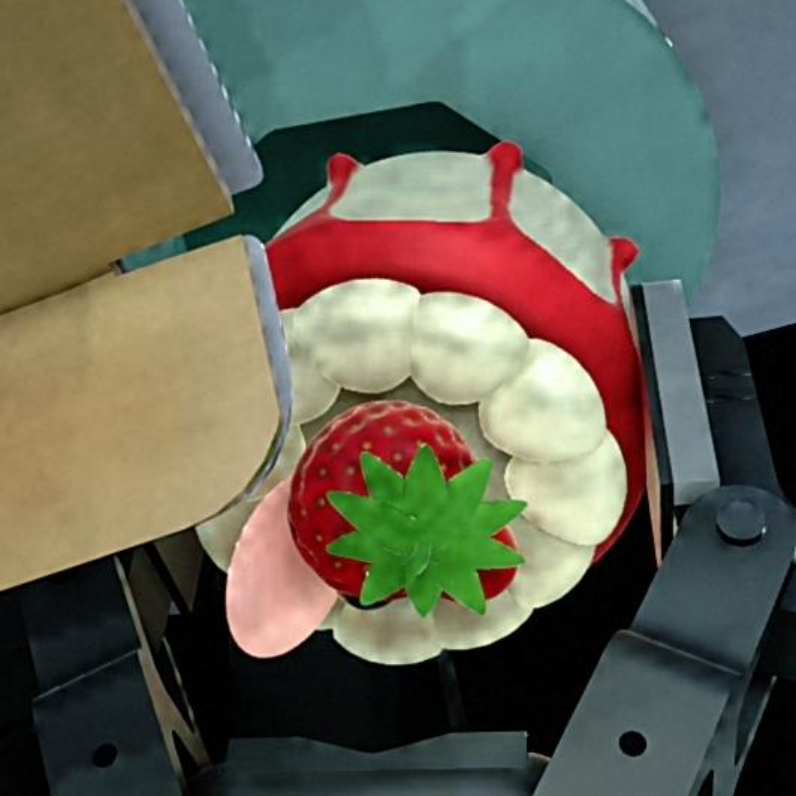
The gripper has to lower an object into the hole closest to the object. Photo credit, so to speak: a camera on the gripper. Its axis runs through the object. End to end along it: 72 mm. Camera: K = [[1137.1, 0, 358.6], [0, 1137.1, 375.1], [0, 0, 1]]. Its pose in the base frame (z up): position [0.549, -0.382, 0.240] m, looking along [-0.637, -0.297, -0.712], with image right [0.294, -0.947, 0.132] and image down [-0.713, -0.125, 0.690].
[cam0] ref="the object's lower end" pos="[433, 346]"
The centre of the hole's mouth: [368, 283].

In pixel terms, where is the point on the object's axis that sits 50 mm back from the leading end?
[397, 530]

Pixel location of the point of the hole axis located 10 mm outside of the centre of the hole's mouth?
[377, 320]

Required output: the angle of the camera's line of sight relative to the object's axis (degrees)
28°

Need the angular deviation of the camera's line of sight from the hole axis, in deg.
40°

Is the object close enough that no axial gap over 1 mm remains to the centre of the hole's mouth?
No

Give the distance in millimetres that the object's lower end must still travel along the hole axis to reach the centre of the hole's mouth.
20.5 mm

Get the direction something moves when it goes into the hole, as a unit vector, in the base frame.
[0.00, 0.00, -1.00]

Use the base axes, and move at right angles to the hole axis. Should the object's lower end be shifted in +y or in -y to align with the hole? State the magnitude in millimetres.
+y, 6.4 mm

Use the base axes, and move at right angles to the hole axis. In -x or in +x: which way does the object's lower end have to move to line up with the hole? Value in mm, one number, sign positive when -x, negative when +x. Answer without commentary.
4.9

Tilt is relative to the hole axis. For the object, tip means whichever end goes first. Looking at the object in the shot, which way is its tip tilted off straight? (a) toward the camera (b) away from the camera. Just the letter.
b

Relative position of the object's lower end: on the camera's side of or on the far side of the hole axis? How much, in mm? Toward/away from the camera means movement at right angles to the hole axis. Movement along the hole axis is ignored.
Camera's side, 1.2 mm

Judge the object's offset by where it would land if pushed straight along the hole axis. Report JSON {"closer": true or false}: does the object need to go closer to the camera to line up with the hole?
{"closer": false}

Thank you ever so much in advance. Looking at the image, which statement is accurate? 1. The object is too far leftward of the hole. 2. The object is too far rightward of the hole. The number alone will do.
2

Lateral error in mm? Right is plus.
8.0 mm

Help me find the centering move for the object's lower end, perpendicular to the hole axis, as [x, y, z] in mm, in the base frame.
[-4.9, 6.4, 0.0]

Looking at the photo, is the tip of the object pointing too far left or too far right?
It's pointing too far right.

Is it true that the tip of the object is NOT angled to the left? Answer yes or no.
yes
